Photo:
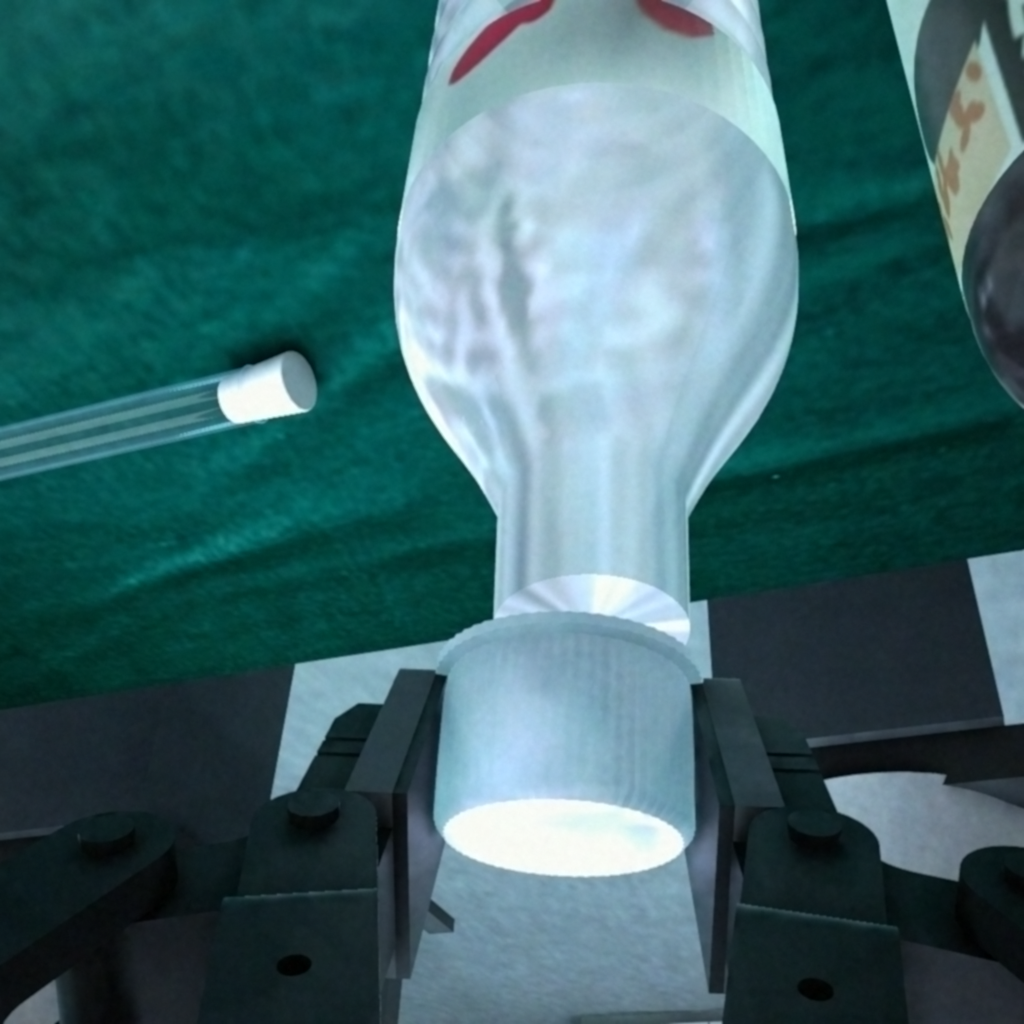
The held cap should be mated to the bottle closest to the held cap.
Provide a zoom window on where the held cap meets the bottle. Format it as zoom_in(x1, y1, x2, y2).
zoom_in(410, 420, 860, 870)
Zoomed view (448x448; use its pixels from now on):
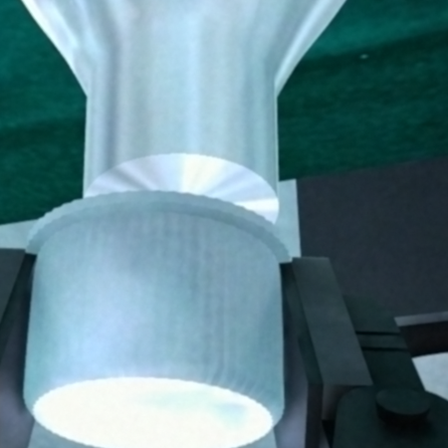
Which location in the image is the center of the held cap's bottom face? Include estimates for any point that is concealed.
(158, 253)
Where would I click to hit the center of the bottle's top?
(180, 210)
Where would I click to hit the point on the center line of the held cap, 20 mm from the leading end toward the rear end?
(152, 402)
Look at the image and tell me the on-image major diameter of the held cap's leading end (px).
264 px
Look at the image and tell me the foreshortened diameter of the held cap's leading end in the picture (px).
115 px
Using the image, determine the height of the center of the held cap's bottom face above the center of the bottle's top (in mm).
5.7 mm
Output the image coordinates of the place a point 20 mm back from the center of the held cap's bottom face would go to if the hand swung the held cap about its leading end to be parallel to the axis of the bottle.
(155, 398)
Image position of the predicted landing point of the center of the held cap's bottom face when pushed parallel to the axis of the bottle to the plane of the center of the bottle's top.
(158, 216)
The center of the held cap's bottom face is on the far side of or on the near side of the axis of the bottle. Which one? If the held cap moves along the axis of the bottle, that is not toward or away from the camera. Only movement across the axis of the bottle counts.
far side
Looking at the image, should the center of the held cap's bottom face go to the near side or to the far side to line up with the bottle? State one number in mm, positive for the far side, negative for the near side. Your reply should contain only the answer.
-1.5
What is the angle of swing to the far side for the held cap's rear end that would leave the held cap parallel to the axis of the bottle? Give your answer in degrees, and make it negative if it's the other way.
-4
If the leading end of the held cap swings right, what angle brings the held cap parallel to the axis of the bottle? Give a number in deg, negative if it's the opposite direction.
-1
